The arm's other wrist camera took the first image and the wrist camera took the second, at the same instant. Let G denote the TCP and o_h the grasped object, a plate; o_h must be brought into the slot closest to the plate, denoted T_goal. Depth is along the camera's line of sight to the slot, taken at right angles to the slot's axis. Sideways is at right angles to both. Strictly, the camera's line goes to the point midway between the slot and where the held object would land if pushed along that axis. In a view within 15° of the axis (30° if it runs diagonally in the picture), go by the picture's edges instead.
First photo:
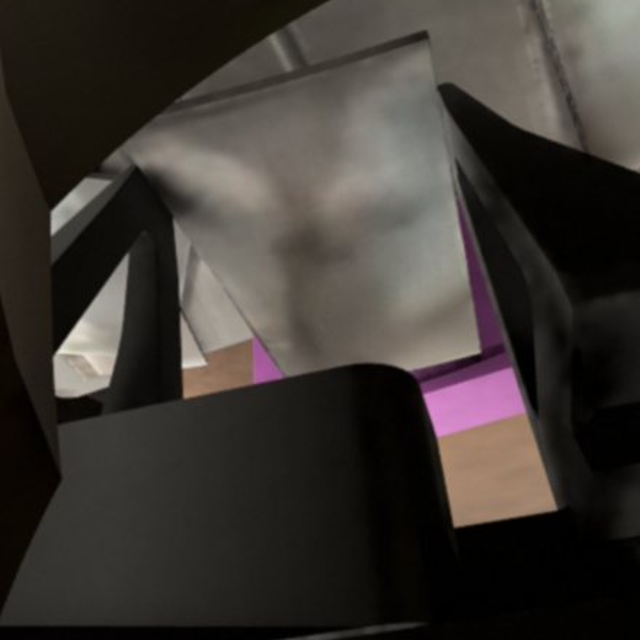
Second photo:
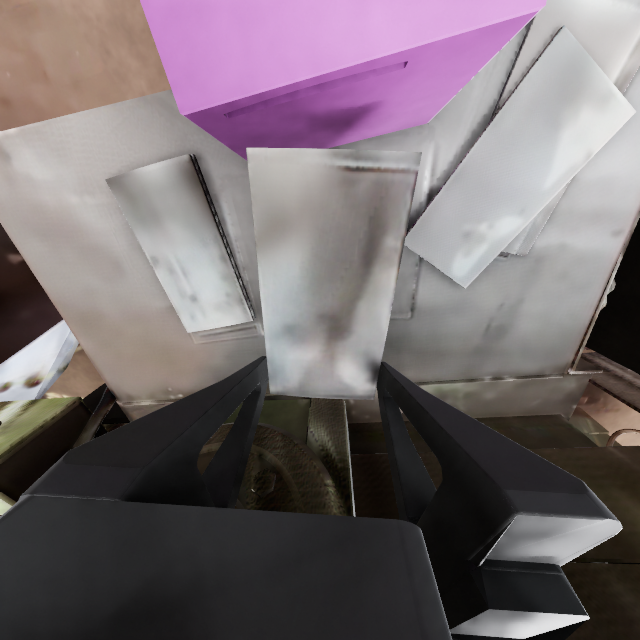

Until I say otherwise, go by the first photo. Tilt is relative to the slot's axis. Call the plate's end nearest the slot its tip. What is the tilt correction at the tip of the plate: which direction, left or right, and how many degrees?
Right, 11°

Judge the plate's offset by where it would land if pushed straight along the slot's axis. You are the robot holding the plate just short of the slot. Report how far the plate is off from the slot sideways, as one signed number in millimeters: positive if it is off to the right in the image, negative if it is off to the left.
-5.7 mm

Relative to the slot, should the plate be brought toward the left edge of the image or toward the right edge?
It should be brought toward the right edge.

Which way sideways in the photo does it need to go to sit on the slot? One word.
right

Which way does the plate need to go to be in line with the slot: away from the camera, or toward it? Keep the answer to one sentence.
It needs to go away from the camera.

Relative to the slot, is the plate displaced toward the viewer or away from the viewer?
Toward the viewer
